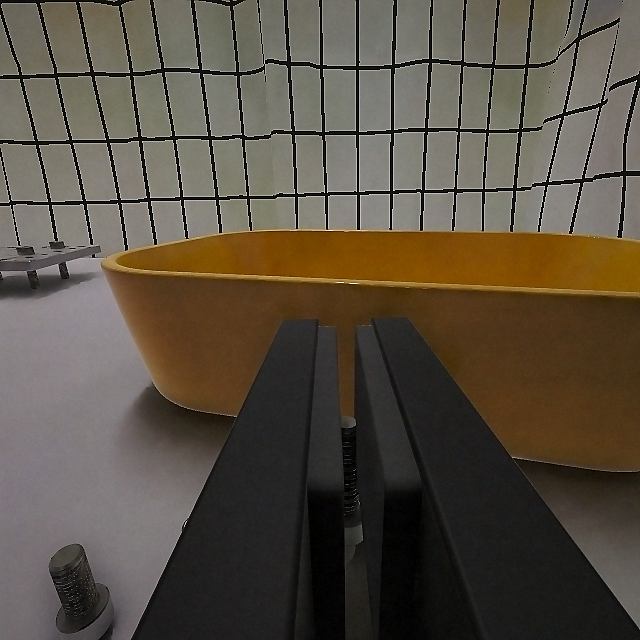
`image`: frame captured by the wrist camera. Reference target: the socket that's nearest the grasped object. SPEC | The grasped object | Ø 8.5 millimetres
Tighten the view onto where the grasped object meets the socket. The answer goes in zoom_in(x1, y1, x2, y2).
zoom_in(220, 390, 460, 630)
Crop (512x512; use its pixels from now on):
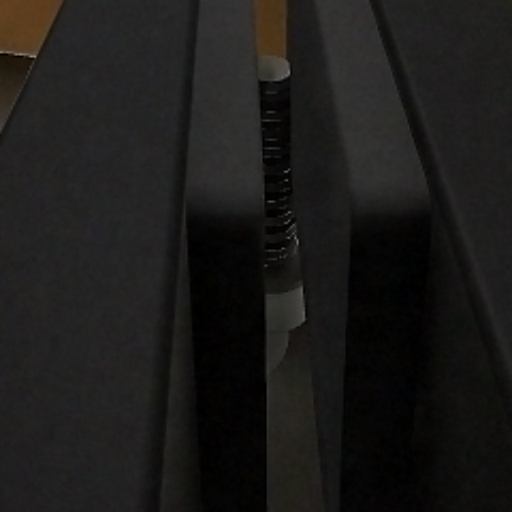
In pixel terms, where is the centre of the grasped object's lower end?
(272, 295)
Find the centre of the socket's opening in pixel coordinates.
(234, 330)
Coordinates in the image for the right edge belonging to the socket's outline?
(288, 332)
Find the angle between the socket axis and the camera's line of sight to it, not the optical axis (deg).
38
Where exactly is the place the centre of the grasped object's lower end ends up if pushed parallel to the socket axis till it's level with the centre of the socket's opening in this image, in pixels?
(271, 304)
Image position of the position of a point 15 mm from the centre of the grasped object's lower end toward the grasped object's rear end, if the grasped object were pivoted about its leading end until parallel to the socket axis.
(274, 172)
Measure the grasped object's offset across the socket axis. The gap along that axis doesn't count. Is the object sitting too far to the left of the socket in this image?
No
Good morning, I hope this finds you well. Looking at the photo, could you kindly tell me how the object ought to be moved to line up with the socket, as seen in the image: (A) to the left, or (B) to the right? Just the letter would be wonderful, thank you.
A
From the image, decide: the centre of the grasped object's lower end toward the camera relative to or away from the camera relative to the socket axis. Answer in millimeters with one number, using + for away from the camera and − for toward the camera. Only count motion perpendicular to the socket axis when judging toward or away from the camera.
2.9
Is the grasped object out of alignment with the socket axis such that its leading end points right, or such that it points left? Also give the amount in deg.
1° right
